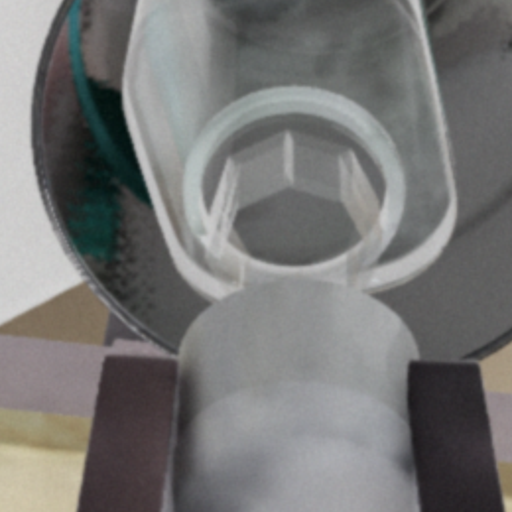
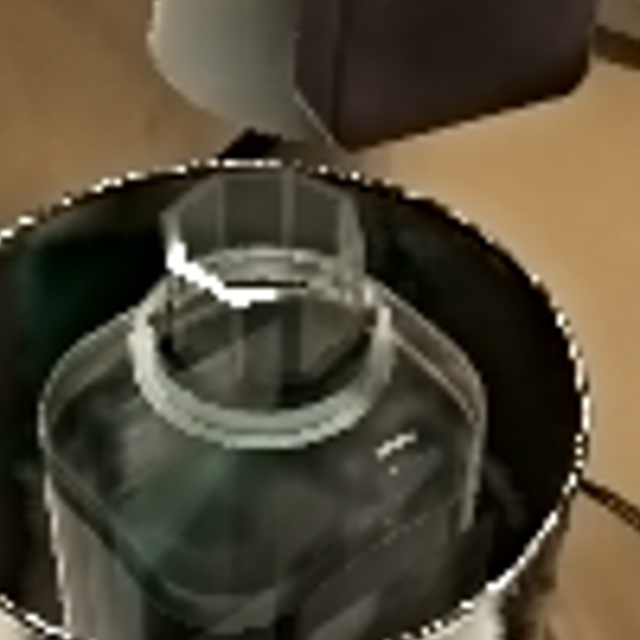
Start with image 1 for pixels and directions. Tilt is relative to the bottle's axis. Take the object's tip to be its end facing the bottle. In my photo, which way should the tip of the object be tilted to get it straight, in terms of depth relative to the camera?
Away from the camera
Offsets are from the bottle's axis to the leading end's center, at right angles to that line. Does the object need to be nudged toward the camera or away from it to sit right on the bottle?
Toward it
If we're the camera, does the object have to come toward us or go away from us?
toward us
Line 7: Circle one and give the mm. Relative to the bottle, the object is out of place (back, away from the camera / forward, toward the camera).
Back, away from the camera, 3 mm
